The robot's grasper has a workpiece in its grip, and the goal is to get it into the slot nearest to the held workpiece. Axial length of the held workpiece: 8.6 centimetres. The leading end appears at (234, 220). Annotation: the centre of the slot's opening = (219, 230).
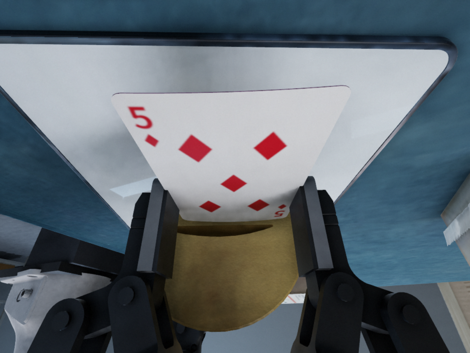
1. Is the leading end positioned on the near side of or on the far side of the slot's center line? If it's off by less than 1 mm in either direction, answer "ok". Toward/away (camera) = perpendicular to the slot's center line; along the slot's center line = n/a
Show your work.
Leading end at (234, 220), slot at (219, 230)
Gap along the axis ≈ 7.8 mm
Pushed straight in, it lands at (234, 225)
Its miss has a component of 5.0 px to the far side
Scale that way ≈ 1.73 px/mm
Offset = 5.0 / 1.73 = 2.9 mm
Answer: Far side

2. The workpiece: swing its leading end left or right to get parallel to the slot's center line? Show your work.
Leading end at (234, 220)
50 mm back along its center line: (233, 172)
If it were straight, that would be at (237, 165)
The difference has a component of 4.5 px left
At about 2.84 px/mm, that's 4.5 / 2.84 = 1.6 mm
Its rear end leans asin(1.6 / 50) = 2° that way, so its leading end points right
Answer: Left

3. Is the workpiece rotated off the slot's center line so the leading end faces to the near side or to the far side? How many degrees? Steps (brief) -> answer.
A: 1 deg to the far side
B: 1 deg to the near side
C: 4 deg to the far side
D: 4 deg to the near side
If it were straight, the workpiece would be seen about 23° from end-on
It's seen about 19° from end-on
Its rear end leans 23 - 19 = 4° to the near side, so its leading end points to the far side
Answer: C

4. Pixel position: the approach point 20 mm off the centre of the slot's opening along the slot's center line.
(218, 216)

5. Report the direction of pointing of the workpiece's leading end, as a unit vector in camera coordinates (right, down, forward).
[0.01, 0.49, 0.87]

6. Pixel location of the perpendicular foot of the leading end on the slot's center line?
(219, 225)
